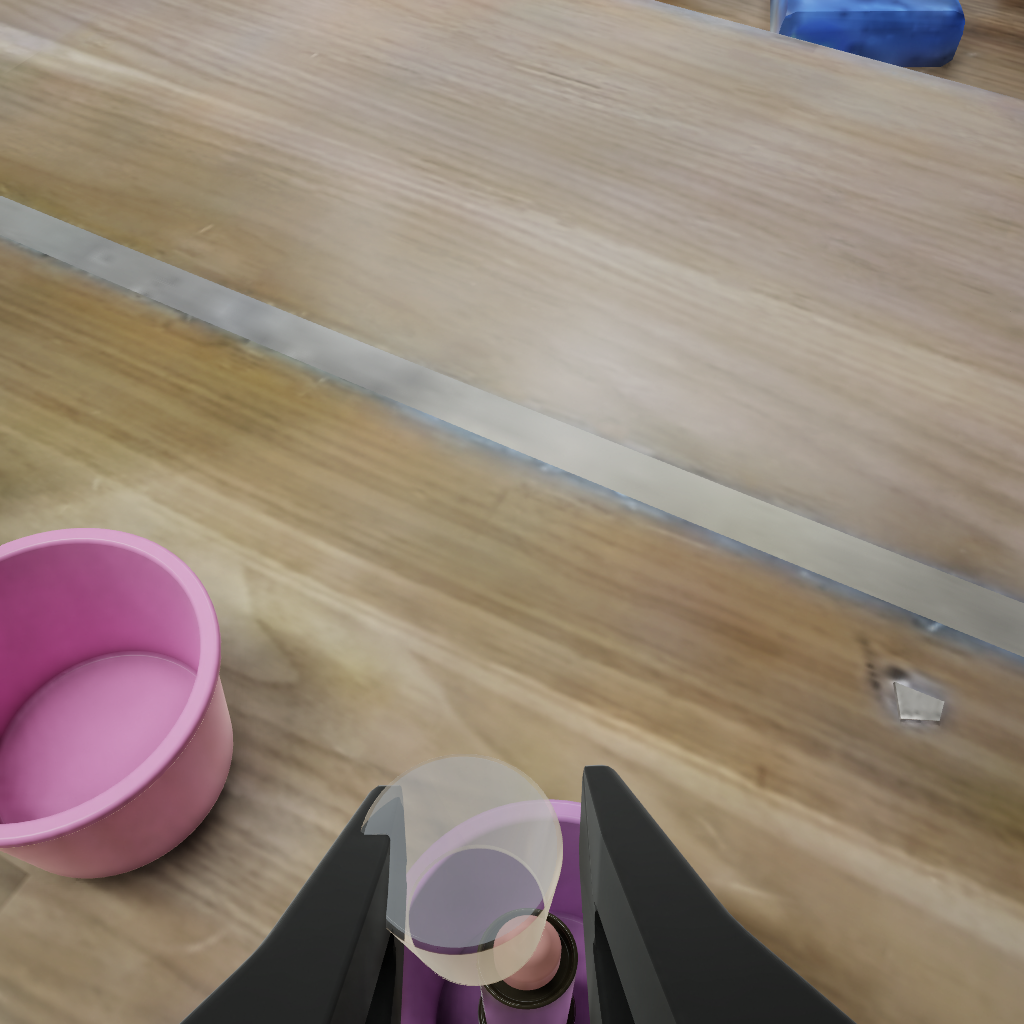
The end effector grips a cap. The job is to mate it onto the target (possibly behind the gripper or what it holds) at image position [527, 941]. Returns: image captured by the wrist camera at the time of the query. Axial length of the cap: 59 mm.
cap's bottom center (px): (476, 914)
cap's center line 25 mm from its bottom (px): (474, 892)
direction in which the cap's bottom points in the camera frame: [-0.02, 0.47, 0.88]
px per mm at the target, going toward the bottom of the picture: 7.0
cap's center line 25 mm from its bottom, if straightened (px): (472, 861)
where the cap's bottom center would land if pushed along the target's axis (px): (477, 924)
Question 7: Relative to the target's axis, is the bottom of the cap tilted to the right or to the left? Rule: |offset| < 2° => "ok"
ok
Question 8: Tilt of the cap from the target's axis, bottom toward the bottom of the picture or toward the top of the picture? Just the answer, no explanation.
up
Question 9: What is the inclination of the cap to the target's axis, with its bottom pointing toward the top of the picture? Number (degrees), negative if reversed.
8.6
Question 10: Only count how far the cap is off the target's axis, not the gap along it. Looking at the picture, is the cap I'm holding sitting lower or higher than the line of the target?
higher
